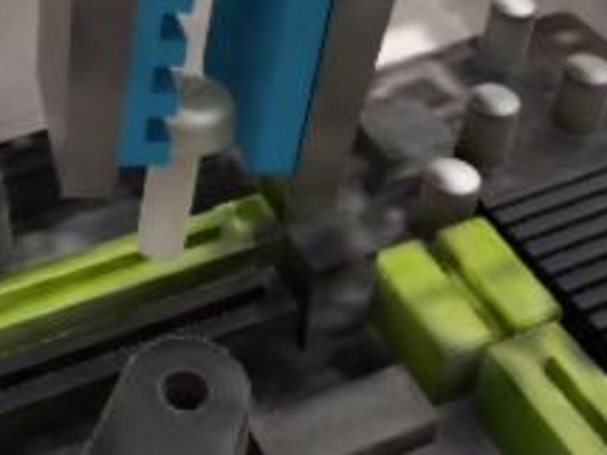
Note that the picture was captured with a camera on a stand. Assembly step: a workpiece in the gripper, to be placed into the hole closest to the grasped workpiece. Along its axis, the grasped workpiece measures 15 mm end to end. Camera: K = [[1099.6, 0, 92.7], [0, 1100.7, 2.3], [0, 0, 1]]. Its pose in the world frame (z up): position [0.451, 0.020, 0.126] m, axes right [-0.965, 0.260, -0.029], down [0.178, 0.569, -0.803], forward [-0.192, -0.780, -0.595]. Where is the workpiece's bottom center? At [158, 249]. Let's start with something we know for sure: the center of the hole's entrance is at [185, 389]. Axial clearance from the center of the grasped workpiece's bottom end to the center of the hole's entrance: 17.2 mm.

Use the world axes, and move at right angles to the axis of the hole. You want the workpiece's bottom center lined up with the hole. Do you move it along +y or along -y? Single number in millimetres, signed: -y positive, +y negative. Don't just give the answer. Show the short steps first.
Move right ≈ 2.5 mm, along [-0.94, 0.33, 0.00]
Move farther from the camera ≈ -1.3 mm, along [-0.33, -0.94, 0.00]
y: 2.5 × 0.33 + -1.3 × -0.94 = 2.0 mm
So: -2.0

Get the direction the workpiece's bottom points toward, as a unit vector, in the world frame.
[0.17, 0.13, -0.98]

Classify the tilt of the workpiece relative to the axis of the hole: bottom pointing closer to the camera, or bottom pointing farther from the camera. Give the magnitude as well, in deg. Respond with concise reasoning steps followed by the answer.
If it were straight, the workpiece would be seen about 41° from end-on
It's seen about 51° from end-on
Its upper end leans 51 - 41 = 10° farther from the camera, so its bottom points closer to the camera
So: 10° closer

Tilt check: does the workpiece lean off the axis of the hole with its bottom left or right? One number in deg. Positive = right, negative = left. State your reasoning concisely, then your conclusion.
Bottom at [158, 249]
10 mm back along its center line: [175, 148]
If it were straight, that would be at [159, 162]
The difference has a component of 15.8 px right
At about 12.99 px/mm, that's 15.8 / 12.99 = 1.2 mm
Its upper end leans asin(1.2 / 10) = 7° that way, so its bottom points left
So: -7

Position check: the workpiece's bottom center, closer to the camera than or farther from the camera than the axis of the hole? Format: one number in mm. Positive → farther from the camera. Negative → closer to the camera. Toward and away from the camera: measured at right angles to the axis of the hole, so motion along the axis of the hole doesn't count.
1.3

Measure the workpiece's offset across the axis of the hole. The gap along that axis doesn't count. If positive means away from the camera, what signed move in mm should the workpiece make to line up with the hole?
-1.3 mm
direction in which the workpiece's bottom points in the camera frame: [-0.11, 0.89, 0.45]
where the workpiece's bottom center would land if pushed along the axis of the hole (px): [157, 376]
